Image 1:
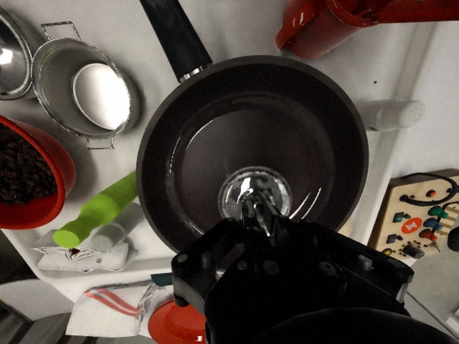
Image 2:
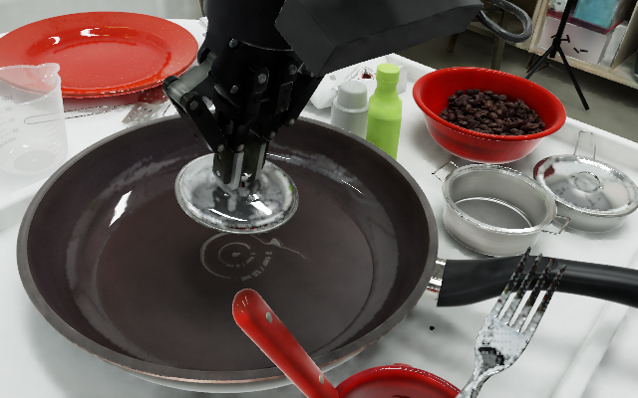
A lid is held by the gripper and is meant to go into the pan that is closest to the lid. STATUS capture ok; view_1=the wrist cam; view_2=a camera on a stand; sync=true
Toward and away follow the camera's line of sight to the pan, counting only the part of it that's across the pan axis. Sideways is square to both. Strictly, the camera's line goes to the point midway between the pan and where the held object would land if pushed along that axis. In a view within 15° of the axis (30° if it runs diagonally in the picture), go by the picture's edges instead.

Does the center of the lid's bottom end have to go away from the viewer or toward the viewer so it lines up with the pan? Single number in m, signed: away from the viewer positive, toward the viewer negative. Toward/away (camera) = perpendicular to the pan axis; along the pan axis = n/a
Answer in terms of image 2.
-0.0046
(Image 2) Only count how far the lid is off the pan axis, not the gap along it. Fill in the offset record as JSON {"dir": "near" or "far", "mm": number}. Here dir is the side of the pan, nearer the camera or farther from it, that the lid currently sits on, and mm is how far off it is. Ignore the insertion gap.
{"dir": "far", "mm": 4.6}
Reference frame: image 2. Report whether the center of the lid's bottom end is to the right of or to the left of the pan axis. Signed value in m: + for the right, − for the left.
+0.0003
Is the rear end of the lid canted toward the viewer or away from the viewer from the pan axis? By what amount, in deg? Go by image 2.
Toward, 4°
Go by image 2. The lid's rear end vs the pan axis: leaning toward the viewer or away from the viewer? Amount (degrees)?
Toward, 4°
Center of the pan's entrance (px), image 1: [254, 194]
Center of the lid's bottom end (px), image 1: [254, 201]
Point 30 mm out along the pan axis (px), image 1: [260, 207]
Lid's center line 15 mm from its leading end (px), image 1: [256, 206]
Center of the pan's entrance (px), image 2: [237, 208]
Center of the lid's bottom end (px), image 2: [237, 191]
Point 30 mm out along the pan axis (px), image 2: [237, 177]
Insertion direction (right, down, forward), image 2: [-0.06, 0.79, 0.61]
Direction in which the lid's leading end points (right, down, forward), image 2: [-0.21, 0.74, 0.64]
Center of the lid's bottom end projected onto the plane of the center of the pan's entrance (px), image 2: [238, 204]
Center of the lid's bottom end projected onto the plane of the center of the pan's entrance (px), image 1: [252, 196]
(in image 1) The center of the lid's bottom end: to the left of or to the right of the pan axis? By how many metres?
Left, 0.0042 m
